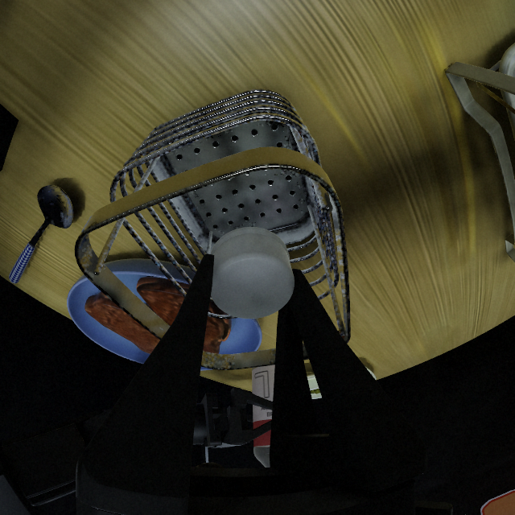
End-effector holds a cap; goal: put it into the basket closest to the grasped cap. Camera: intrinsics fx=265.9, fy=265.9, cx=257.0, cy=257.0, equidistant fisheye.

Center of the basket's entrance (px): [238, 250]
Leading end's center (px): [249, 261]
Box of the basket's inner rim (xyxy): [98, 108, 337, 321]
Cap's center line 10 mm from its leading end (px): [251, 277]
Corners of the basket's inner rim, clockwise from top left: [98, 186], [302, 108], [337, 295], [209, 321]
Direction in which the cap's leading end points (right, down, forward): [-0.09, -0.56, 0.82]
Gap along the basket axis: 6.2 mm
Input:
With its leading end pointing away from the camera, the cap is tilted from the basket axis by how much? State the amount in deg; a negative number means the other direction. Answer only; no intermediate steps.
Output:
12
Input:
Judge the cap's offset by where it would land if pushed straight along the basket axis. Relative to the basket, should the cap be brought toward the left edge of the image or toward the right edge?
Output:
It should be brought toward the left edge.
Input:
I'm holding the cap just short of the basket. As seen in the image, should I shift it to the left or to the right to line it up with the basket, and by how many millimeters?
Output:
To the left, 4.3 mm
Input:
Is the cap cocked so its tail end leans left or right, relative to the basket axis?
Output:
Right
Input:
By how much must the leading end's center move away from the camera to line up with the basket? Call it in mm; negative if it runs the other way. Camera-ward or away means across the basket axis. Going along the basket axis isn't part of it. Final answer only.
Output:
0.4
